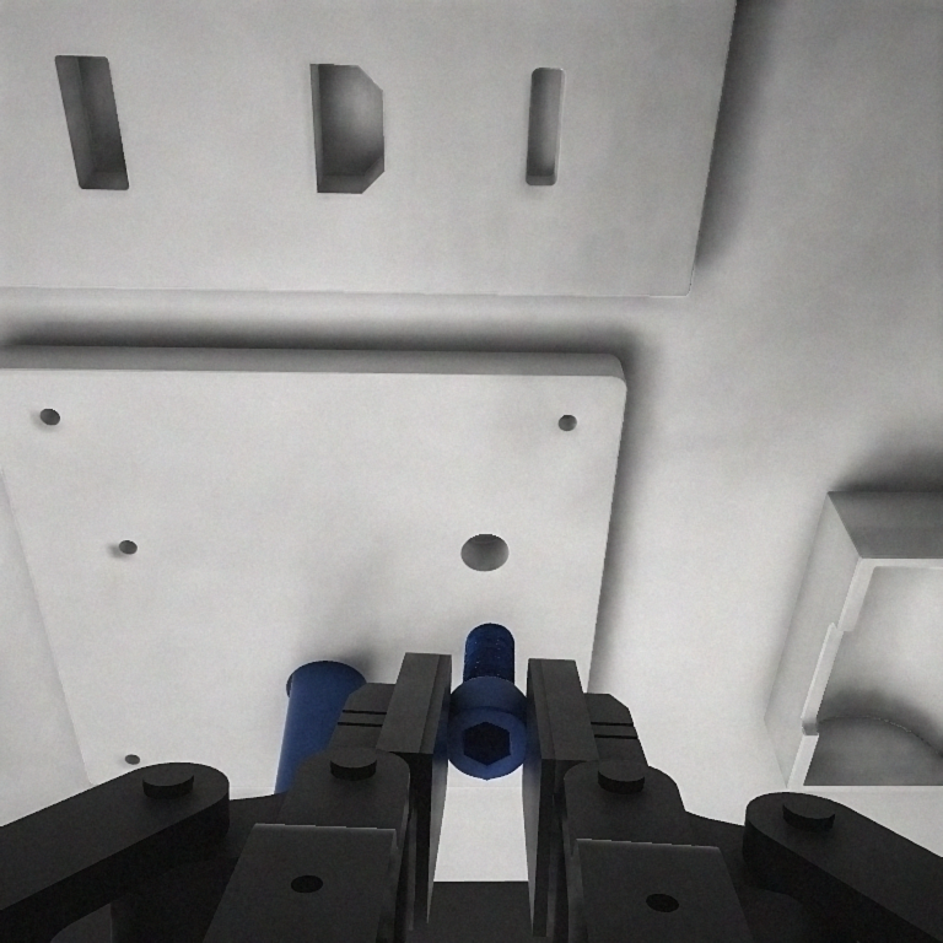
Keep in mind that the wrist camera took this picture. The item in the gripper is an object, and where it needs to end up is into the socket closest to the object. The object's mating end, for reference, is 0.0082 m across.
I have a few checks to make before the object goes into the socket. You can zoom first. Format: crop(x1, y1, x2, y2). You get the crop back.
crop(250, 330, 710, 790)
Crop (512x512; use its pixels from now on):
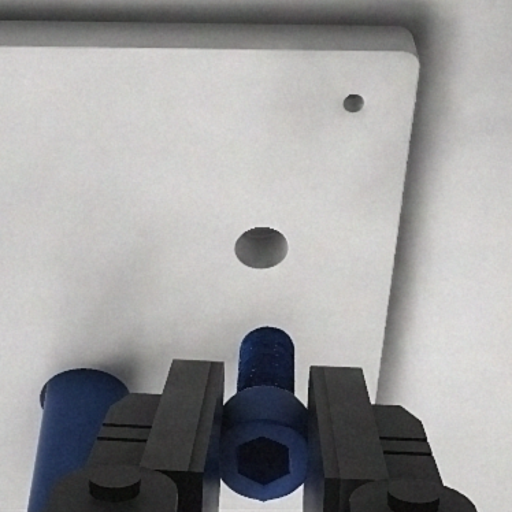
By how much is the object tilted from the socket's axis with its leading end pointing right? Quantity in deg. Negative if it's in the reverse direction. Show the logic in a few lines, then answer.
Leading end at (267,348)
20 mm back along its center line: (264,423)
If it were straight, that would be at (272,451)
The difference has a component of 6.7 px left
At about 7.29 px/mm, that's 6.7 / 7.29 = 0.9 mm
Its back end leans asin(0.9 / 20) = 3° that way, so its leading end points right
=> 3
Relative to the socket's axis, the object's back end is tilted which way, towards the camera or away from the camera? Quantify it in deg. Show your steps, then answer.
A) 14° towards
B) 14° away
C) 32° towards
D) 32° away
If it were straight, the object would be seen about 45° from end-on
It's seen about 31° from end-on
Its back end leans 45 - 31 = 14° towards the camera, so its leading end points away from the camera
=> A
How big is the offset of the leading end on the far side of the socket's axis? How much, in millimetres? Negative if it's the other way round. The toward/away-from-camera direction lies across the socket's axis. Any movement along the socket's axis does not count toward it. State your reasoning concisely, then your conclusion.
Leading end at (267,348), socket at (261,248)
Gap along the axis ≈ 26.7 mm
Pushed straight in, it lands at (261,237)
Its miss has a component of 11.2 px towards the camera
Scale that way ≈ 4.51 px/mm
Offset = 11.2 / 4.51 = 2.5 mm
=> -2.5
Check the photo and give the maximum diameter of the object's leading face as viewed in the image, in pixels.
54 px
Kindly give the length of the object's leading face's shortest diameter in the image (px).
47 px
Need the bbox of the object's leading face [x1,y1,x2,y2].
[240, 324, 294, 371]
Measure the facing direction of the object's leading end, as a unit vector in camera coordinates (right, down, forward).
[0.04, -0.36, 0.93]
